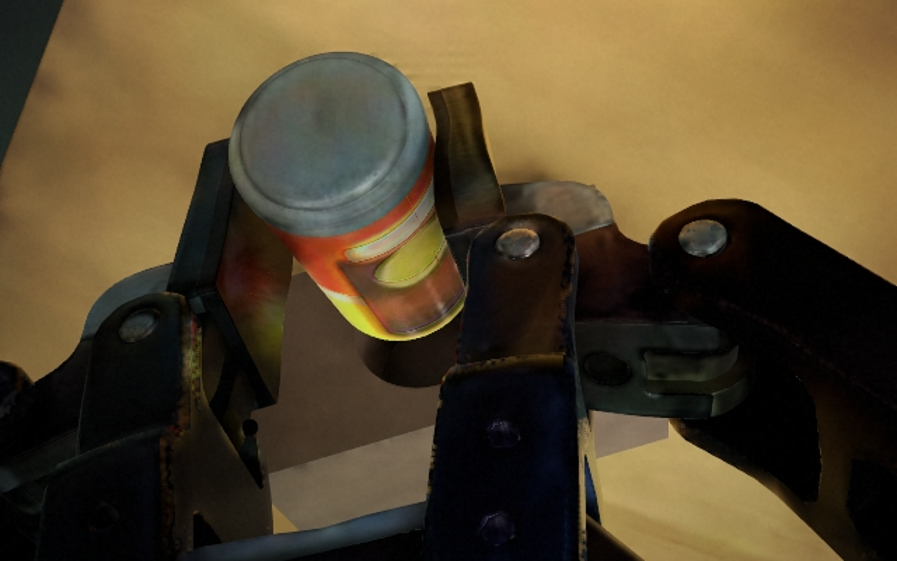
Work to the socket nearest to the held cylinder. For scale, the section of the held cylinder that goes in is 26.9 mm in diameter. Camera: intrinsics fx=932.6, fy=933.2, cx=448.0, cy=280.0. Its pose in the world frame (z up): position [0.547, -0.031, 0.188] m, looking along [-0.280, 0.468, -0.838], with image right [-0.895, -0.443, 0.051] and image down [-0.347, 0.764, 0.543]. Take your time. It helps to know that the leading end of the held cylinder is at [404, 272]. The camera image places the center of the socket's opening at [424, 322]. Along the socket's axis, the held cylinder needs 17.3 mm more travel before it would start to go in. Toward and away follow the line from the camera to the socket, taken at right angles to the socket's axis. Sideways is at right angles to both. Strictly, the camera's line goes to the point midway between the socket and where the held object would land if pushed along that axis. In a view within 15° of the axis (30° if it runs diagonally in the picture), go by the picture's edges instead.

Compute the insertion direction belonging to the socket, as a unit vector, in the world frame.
[-0.59, 0.71, -0.38]
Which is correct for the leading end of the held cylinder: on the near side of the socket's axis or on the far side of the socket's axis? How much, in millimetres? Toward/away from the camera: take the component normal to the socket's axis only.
0.4 mm to the far side
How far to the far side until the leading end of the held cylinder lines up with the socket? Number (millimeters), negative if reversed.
-0.4
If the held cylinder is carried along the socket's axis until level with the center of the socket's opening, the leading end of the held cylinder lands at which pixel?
[425, 320]
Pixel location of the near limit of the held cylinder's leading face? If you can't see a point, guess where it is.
[432, 335]
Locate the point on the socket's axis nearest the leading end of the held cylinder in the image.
[403, 274]
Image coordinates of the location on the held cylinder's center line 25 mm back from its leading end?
[369, 212]
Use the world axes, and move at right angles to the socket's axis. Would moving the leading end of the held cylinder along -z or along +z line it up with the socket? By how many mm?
0.4 mm +z
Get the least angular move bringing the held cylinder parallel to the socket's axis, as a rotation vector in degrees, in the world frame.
[9, 7, 0]
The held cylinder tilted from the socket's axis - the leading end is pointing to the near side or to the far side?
far side
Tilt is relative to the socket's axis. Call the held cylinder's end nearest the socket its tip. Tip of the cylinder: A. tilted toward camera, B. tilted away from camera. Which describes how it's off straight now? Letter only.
B
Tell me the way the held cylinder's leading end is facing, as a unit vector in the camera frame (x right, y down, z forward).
[0.17, 0.36, 0.91]
